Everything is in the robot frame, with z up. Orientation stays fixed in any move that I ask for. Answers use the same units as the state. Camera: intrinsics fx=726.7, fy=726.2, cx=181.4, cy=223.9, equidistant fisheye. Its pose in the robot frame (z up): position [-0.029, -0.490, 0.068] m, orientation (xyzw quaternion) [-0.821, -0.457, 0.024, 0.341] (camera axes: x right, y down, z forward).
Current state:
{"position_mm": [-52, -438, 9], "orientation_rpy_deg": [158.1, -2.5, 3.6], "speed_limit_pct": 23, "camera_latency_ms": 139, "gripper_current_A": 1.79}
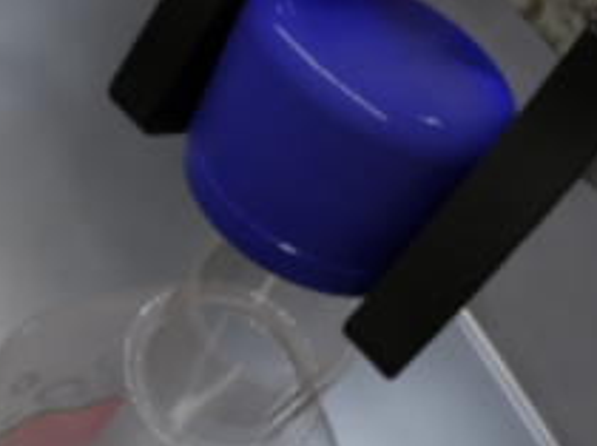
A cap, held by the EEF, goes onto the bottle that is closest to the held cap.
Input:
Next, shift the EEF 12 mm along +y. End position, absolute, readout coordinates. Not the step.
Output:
[-52, -426, 9]
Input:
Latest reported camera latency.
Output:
139 ms
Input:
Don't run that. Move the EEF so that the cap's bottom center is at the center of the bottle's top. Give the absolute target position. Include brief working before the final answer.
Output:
Now at [-52, -438, 9]
Move by [5, -2, -16]
x: -52 + 5 = -47
y: -438 - 2 = -440
z: 9 - 16 = -7
Final answer: [-47, -440, -7]
